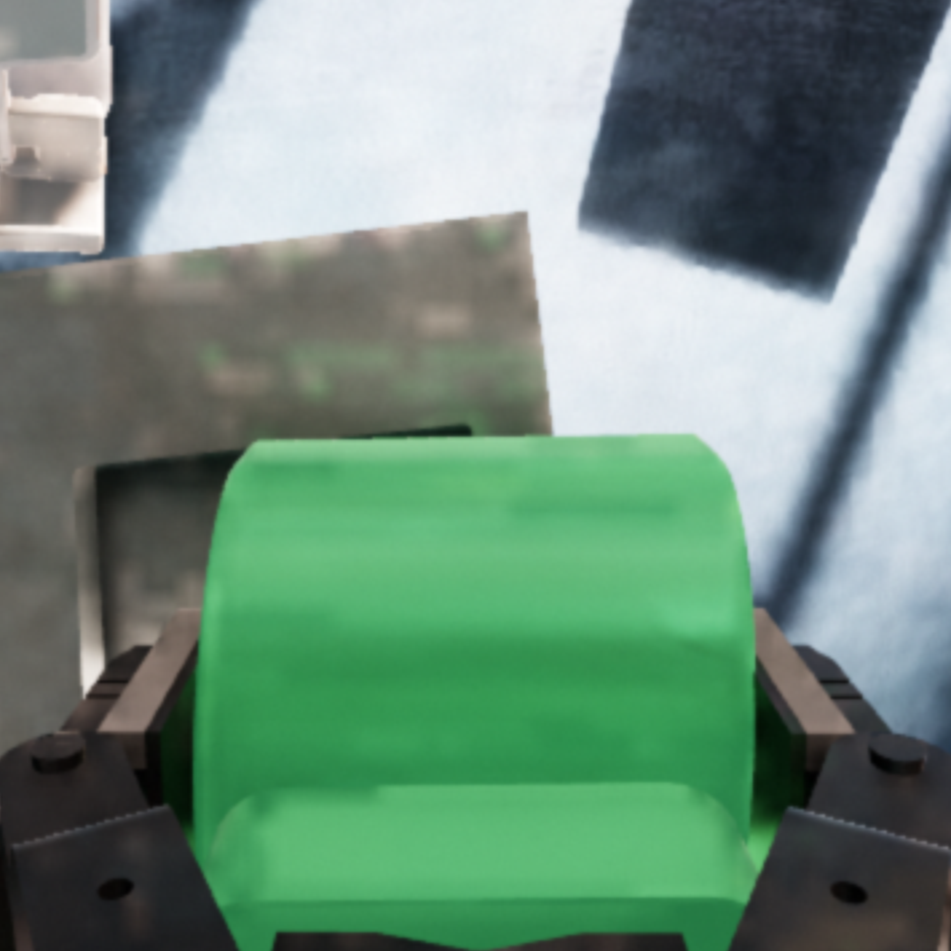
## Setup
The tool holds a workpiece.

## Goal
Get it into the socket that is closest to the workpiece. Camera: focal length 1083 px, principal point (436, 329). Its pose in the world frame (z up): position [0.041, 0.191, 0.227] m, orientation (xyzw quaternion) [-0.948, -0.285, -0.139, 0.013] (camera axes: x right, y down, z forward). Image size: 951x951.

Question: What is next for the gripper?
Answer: Swing the workpiece's rear end 9° up in the image, pivoting on its leading end. Turn it 5° counterclockwise, as seen from its rear end. Move the workpiece 30.2 mm left and 3.7 mm down in the image. Then slide it straight in.
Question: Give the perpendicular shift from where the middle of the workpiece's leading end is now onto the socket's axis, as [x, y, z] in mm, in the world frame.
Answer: [-21.9, -19.2, -8.8]
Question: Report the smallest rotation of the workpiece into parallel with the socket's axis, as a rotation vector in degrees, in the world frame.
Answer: [-7, -6, -3]
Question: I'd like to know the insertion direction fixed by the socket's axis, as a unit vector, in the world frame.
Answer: [0.31, 0.08, -0.95]
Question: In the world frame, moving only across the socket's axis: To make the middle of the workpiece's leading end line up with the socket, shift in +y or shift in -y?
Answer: -y
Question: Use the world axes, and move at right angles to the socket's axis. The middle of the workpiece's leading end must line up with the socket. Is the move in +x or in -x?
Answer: -x
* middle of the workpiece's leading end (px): (467, 642)
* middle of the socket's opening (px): (281, 641)
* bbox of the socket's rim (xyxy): [54, 423, 515, 861]
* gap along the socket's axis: 14.5 mm
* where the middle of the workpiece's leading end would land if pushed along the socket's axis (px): (468, 620)
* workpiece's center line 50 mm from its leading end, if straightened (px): (466, 761)
